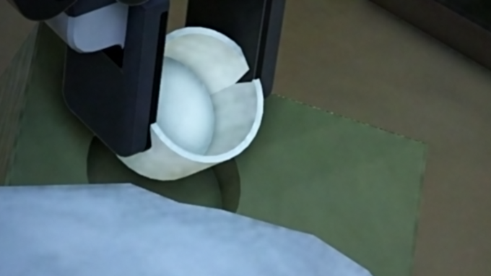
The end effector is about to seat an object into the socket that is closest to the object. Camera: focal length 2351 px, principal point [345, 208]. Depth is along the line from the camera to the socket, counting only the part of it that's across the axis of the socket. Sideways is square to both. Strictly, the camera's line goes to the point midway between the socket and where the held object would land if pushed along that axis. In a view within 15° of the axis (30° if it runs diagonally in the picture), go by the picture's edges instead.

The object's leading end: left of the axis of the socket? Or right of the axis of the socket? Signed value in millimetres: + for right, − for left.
-8.7
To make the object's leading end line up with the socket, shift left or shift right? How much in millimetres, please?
right, 8.7 mm
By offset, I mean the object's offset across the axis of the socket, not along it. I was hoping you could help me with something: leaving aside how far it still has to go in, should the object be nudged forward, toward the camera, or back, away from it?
forward
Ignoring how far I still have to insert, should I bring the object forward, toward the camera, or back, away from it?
I should bring it forward.
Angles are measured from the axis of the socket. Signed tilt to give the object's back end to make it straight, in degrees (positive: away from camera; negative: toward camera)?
+4°
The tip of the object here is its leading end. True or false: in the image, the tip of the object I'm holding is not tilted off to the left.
False
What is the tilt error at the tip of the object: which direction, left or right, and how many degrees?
Left, 12°
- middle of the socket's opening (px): [164, 176]
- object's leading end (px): [157, 115]
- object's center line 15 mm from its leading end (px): [193, 98]
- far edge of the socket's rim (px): [209, 123]
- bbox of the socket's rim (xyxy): [86, 102, 240, 252]
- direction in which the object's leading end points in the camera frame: [-0.52, 0.18, 0.83]
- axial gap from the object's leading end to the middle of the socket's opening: 6.5 mm
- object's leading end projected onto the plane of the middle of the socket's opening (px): [146, 128]
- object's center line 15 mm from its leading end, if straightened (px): [184, 83]
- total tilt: 13°
